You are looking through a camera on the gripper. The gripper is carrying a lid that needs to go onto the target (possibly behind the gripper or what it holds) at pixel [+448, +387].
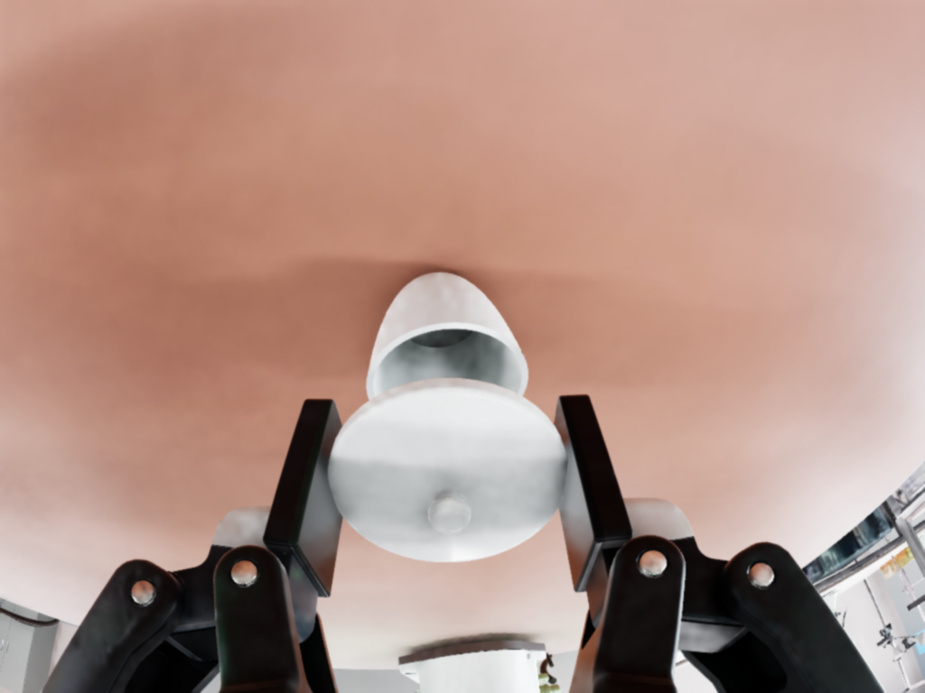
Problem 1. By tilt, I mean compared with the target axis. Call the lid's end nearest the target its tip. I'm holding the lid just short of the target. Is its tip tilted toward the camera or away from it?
Away from the camera.
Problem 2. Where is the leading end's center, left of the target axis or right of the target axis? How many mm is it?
left, 2.7 mm
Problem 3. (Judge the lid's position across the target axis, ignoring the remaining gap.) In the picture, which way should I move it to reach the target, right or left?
right
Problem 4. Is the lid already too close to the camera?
Yes
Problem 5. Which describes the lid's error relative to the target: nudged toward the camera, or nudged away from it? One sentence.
It's nudged toward the camera.
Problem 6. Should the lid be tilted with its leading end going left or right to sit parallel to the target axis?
left
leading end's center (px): [448, 477]
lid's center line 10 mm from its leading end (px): [449, 511]
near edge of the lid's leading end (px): [436, 376]
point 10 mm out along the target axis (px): [452, 416]
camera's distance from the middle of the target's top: 12.0 cm
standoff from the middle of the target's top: 29.4 mm
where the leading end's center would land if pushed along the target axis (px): [437, 381]
